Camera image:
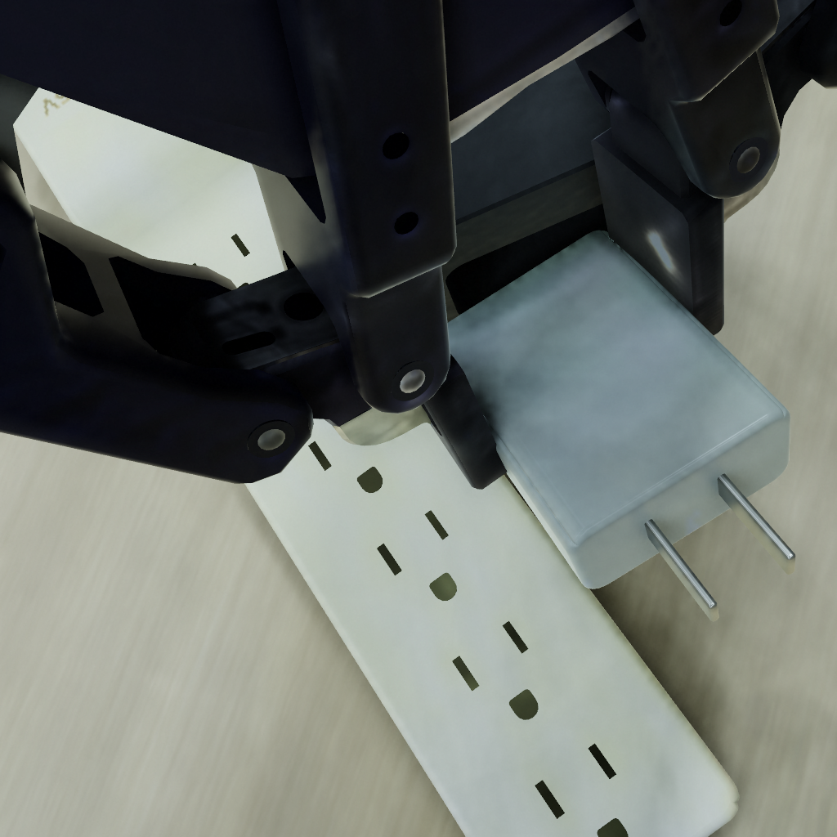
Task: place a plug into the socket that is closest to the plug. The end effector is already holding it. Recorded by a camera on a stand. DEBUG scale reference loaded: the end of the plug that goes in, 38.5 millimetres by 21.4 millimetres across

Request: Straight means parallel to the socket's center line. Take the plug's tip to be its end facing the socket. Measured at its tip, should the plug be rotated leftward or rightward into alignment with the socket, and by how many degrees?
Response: Rightward, 11.9°

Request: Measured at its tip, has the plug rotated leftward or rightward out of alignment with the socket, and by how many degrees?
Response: Leftward, 11.9°

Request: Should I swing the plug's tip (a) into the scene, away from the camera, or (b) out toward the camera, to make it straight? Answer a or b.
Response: b

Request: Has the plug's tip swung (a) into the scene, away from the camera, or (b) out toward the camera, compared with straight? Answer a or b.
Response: a

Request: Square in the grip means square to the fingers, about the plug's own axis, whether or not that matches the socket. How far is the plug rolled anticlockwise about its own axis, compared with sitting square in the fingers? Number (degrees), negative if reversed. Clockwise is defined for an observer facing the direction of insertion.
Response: 1.1

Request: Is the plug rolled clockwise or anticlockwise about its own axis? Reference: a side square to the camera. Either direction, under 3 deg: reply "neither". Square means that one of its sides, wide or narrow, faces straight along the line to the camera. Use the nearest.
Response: Clockwise

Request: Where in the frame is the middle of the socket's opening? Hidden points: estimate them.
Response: (550, 255)

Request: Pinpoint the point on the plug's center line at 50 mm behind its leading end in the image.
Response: (688, 520)

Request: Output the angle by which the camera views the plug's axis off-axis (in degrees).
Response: 52.0 deg

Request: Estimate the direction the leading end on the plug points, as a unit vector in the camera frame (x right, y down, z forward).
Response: [-0.42, -0.69, 0.59]

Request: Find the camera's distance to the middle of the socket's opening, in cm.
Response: 16.8 cm

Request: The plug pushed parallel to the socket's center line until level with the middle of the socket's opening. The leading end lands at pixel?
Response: (507, 274)
